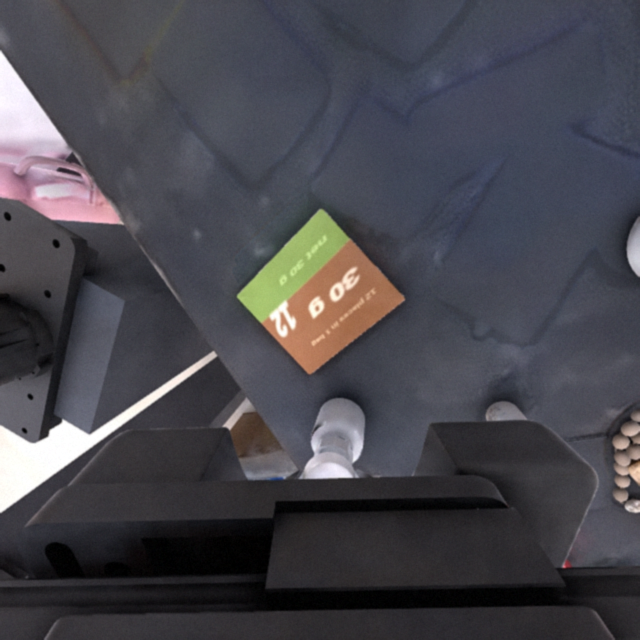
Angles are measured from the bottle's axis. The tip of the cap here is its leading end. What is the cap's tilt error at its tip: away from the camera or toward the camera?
The tip is off by 14° away from the camera.
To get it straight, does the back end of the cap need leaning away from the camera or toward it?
Away from the camera
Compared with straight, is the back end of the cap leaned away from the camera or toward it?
Toward the camera
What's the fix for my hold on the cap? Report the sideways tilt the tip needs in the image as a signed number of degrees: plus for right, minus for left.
7°
